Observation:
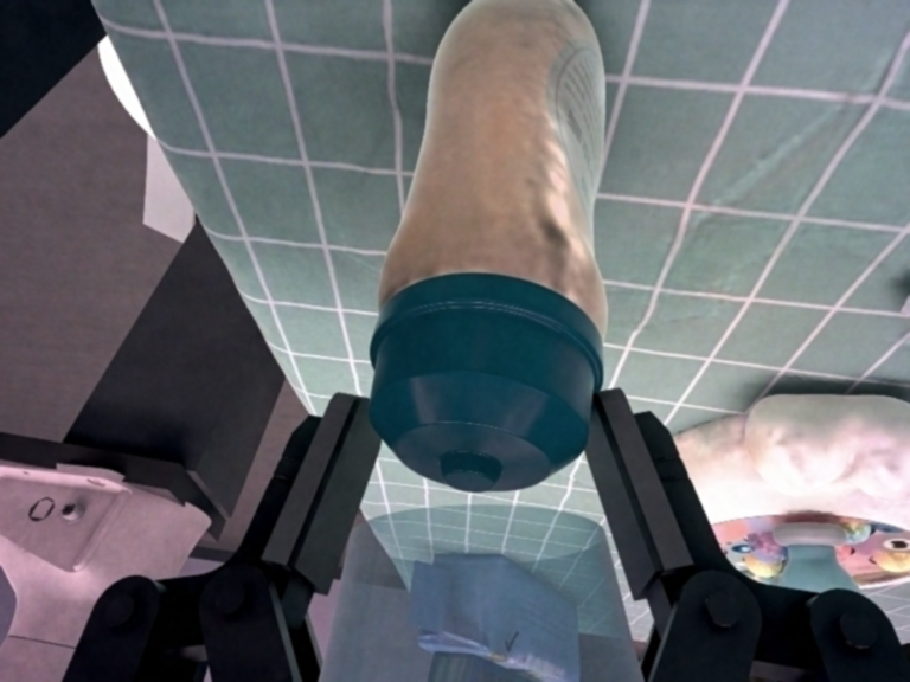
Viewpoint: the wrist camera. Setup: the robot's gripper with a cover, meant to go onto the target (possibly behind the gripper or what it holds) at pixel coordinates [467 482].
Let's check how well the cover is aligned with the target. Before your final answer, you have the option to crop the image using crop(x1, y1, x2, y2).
crop(290, 262, 710, 682)
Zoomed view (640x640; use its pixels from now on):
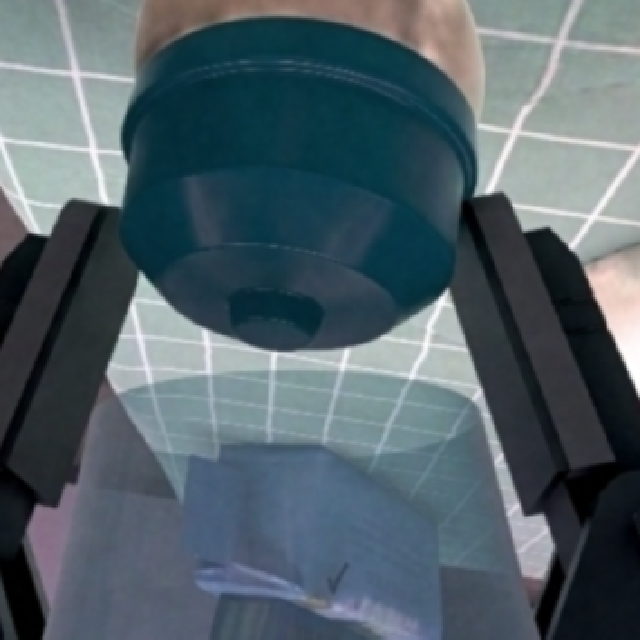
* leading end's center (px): (284,423)
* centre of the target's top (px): (270,336)
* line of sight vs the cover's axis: 78 deg
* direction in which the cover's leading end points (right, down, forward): [0.00, -0.85, 0.52]
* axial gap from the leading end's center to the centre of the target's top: 7.2 mm
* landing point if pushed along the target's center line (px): (292,368)
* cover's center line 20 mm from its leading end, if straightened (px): (260,603)

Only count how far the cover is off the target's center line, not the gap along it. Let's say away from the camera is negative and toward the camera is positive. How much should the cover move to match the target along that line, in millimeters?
+9.3 mm

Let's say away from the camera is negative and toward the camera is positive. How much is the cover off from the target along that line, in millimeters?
-9.3 mm

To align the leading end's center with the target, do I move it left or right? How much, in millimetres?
left, 3.2 mm

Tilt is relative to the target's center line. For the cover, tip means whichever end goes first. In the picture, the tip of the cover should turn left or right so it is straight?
right

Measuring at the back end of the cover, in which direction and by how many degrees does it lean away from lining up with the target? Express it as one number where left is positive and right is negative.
-9°

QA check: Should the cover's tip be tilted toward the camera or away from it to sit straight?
The tip should be tilted 4° away from the camera.

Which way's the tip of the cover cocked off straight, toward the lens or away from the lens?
Toward
